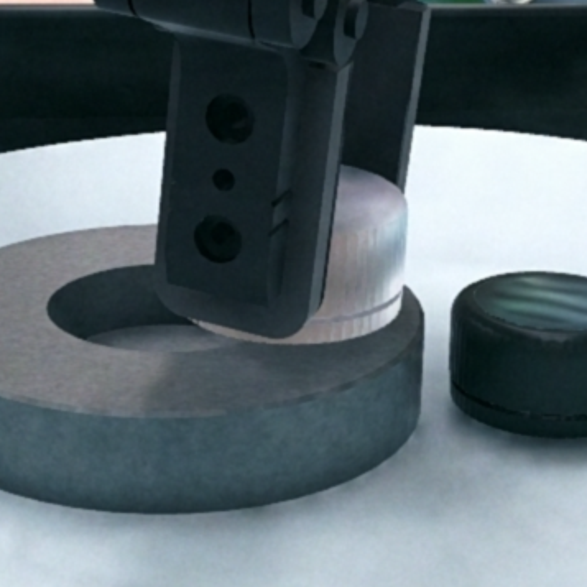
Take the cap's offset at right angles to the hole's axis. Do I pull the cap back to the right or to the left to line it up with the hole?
left
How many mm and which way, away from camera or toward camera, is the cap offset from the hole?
6 mm toward the camera.
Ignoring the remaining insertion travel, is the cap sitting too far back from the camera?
No.
